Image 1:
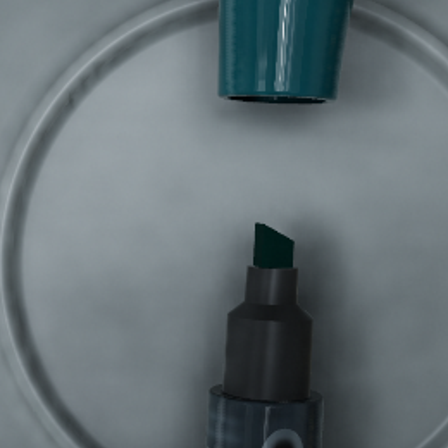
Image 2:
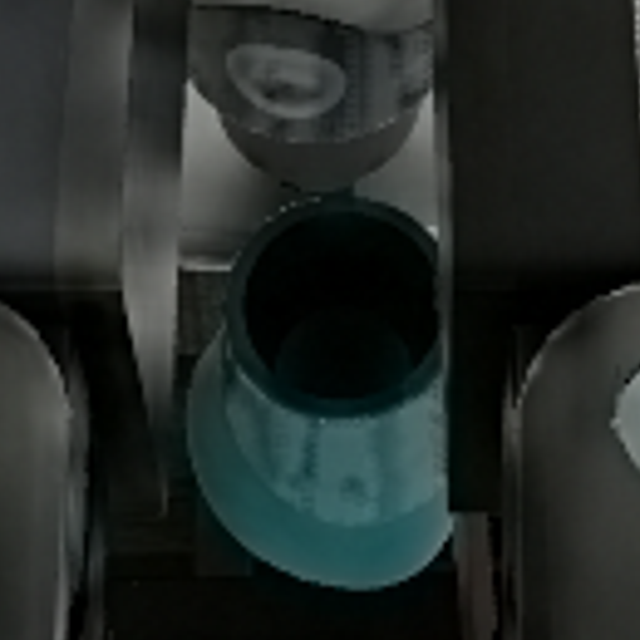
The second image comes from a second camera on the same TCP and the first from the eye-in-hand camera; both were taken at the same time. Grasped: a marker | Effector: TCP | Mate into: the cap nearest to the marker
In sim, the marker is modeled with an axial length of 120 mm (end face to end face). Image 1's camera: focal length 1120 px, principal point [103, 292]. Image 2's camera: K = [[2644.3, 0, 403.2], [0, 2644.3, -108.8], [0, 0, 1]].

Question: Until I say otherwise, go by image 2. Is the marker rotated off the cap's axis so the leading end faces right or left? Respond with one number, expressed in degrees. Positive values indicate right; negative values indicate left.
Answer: 0
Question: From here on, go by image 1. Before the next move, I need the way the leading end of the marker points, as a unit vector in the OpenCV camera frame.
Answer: [0.04, -0.99, -0.10]
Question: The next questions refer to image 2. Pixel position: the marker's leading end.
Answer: [335, 179]
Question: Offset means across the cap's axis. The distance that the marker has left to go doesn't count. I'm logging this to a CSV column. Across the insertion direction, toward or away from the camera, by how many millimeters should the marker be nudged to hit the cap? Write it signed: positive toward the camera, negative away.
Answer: 2.0
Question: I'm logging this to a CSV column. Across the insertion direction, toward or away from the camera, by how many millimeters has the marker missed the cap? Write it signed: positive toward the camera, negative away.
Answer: -2.0
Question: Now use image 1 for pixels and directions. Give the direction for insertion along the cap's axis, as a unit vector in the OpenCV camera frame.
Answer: [0.05, -0.99, -0.11]
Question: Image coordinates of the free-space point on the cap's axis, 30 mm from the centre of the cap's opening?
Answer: [263, 315]
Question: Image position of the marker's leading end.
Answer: [269, 223]
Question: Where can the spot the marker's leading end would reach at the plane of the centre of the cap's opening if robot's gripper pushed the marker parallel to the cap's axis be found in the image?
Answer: [277, 100]
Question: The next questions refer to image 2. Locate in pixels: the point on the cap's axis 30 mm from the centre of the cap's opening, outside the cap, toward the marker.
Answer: [341, 123]
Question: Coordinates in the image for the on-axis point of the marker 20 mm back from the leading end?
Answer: [330, 41]
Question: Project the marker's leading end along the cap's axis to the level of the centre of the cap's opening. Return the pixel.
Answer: [336, 277]
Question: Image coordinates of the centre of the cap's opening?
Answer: [342, 304]
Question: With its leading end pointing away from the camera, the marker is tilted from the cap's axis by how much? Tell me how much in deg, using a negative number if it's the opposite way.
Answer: 0
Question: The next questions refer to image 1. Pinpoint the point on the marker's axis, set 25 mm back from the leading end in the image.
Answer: [260, 397]
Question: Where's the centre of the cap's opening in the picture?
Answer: [276, 99]
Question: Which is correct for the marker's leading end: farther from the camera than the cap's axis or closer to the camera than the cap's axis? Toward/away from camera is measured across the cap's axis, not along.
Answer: farther
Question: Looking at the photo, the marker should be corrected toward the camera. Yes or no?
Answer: Yes
